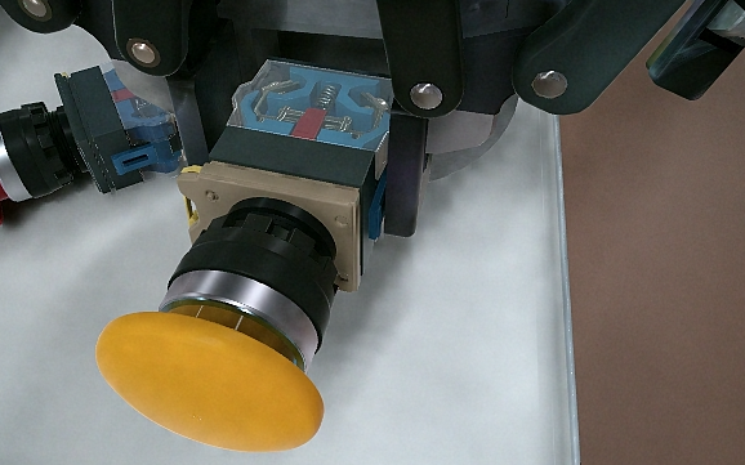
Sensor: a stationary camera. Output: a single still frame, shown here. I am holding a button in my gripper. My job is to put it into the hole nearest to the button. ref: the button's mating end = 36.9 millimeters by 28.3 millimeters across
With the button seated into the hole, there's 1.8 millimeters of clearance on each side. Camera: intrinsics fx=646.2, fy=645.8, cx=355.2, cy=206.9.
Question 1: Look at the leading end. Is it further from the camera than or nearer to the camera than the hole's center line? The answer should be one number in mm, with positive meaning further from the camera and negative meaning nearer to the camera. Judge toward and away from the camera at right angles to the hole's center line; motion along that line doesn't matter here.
3.0
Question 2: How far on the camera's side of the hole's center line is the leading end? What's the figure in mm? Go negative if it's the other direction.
-3.0
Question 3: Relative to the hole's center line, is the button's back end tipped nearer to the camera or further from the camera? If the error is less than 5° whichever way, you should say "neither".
nearer
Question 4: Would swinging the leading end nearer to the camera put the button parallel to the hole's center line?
yes
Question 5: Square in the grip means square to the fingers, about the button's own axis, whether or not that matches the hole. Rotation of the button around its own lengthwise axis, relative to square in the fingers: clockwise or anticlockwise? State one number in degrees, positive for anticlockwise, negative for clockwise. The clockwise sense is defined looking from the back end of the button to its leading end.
1
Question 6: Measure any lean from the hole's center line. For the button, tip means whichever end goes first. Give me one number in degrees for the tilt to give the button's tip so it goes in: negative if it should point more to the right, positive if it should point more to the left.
+8°
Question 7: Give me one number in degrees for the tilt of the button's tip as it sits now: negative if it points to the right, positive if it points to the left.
-8°
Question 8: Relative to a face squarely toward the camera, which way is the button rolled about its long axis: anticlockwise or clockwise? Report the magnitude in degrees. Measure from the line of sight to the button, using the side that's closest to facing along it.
21° anticlockwise
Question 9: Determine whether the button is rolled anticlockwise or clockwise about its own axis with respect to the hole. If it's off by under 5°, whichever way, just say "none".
none
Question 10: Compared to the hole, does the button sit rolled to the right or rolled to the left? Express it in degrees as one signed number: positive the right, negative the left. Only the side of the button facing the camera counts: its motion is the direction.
-1
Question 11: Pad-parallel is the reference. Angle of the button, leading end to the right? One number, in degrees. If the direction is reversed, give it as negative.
2
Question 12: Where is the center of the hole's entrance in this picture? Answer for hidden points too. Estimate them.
x=341, y=87
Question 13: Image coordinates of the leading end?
x=339, y=112
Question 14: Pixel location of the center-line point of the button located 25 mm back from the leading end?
x=306, y=182
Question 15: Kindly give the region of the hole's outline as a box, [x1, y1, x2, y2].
[250, 27, 429, 138]
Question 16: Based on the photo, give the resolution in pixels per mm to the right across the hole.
4.1
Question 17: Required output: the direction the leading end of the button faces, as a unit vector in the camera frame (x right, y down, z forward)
[0.27, -0.71, 0.65]
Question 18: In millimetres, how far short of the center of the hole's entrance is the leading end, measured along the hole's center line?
5.3 mm
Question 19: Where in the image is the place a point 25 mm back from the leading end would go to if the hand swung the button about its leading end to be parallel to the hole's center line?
x=320, y=195
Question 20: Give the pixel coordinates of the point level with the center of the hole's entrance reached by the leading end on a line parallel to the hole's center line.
x=342, y=96
